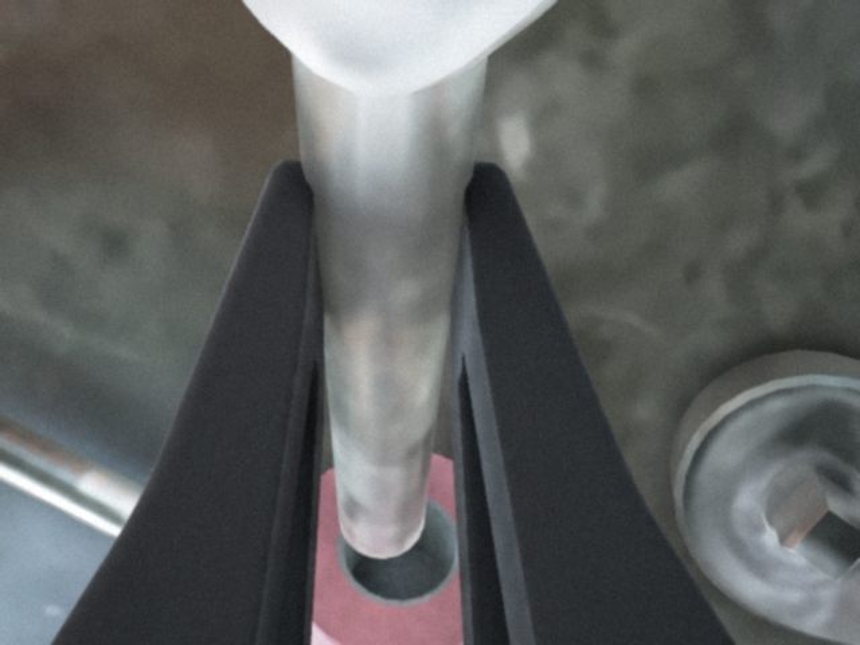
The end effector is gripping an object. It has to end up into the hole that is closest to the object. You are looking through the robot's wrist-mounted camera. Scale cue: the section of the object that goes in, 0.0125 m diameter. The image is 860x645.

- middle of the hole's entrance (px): (399, 546)
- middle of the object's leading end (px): (381, 520)
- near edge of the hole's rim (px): (397, 600)
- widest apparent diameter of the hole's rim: 112 px
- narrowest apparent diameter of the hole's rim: 103 px
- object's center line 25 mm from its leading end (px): (383, 451)
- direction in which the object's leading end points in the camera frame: [-0.05, 0.52, 0.86]
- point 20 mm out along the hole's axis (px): (403, 486)
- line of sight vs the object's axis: 20 degrees
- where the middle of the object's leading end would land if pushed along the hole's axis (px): (380, 561)
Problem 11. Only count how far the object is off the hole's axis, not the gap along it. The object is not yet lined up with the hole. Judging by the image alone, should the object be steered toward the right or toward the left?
Toward the right
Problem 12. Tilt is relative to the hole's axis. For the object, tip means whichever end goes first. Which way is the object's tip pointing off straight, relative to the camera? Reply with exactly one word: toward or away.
away
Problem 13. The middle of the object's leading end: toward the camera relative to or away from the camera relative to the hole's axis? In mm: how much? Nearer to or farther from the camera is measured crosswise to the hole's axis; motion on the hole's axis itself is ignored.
toward, 3 mm
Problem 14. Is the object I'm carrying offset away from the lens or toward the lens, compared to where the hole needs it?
It's offset toward the lens.
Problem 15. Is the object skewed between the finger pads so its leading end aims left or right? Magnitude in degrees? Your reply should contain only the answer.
0 degrees
